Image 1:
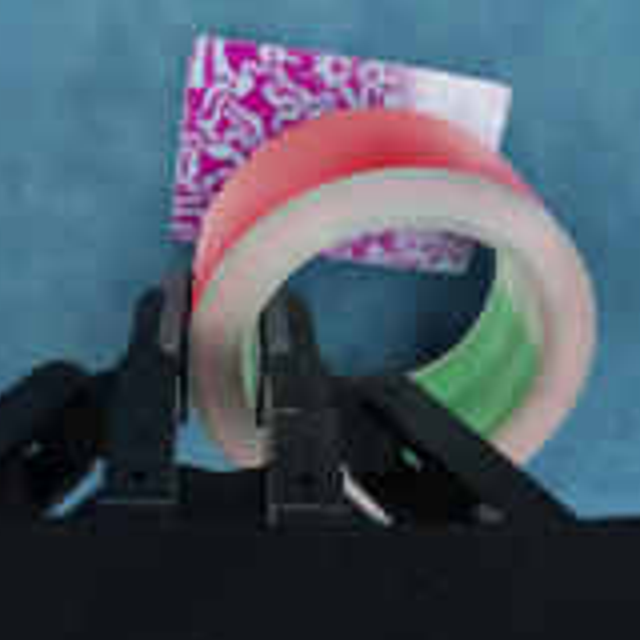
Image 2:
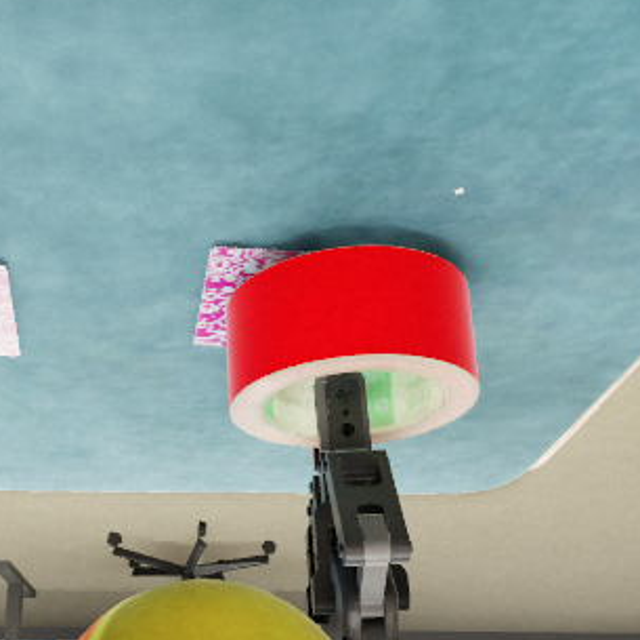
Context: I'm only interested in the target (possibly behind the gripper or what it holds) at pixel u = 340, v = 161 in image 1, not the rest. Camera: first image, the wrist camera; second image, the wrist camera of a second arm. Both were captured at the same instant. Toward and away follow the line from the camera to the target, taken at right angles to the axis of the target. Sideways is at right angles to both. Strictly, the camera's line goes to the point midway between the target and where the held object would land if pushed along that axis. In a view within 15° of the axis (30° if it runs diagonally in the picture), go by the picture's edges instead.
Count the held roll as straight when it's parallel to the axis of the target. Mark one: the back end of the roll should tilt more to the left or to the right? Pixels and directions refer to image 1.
right

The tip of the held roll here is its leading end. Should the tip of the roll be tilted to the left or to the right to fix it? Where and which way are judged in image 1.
The tip should be tilted to the left.

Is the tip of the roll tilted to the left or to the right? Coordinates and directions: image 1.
The tip is tilted to the right.

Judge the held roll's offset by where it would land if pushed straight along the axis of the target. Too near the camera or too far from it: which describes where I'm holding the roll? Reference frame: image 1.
Too far from it.

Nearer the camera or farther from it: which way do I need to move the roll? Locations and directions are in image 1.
Nearer the camera.

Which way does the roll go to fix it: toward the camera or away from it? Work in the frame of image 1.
Toward the camera, 33.0 mm.

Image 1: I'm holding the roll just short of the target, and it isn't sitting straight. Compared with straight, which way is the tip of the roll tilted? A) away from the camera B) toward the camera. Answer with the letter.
B

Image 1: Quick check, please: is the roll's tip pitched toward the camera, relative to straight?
Yes

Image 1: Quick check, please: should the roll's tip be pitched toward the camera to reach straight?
No
